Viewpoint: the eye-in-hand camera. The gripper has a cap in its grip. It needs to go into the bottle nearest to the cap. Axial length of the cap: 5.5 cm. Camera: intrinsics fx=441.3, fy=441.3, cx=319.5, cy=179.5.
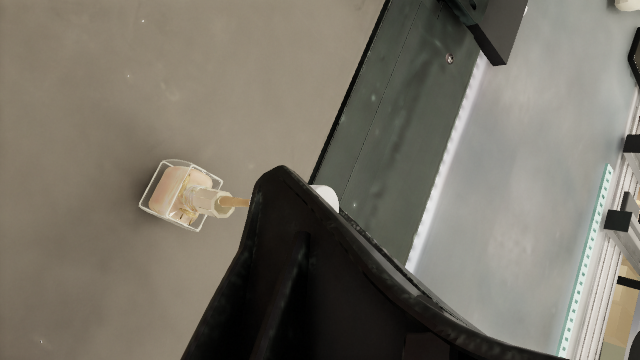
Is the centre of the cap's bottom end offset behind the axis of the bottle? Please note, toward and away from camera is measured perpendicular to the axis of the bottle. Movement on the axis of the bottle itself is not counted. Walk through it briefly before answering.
Leading end at (220, 200), bottle at (223, 205)
Gap along the axis ≈ 2.1 mm
Pushed straight in, it lands at (217, 200)
Its miss has a component of 6.6 px toward the viewer
Scale that way ≈ 2.24 px/mm
Offset = 6.6 / 2.24 = 2.9 mm
Final answer: No
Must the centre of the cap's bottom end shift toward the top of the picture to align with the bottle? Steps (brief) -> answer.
Leading end at (220, 200), bottle at (223, 205)
Gap along the axis ≈ 2.1 mm
Pushed straight in, it lands at (217, 200)
Its miss has a component of 3.4 px toward the top of the picture
Scale that way ≈ 2.5 px/mm
Offset = 3.4 / 2.5 = 1.4 mm
Final answer: No
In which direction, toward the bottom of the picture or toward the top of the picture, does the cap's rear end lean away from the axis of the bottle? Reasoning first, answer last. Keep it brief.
Leading end at (220, 200)
10 mm back along its center line: (235, 202)
If it were straight, that would be at (232, 203)
The difference has a component of 2.5 px toward the top of the picture
At about 2.64 px/mm, that's 2.5 / 2.64 = 0.9 mm
Its rear end leans asin(0.9 / 10) = 5° that way, so its leading end points toward the bottom of the picture
Final answer: Up
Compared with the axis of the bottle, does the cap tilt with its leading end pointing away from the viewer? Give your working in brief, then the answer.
If it were straight, the cap would be seen about 28° from end-on
It's seen about 36° from end-on
Its rear end leans 36 - 28 = 8° away from the viewer, so its leading end points toward the viewer
Final answer: No
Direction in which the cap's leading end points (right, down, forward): [-0.75, -0.02, 0.66]
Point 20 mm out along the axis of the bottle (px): (248, 211)
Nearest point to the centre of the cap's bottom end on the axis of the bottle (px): (225, 205)
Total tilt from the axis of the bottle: 9 degrees
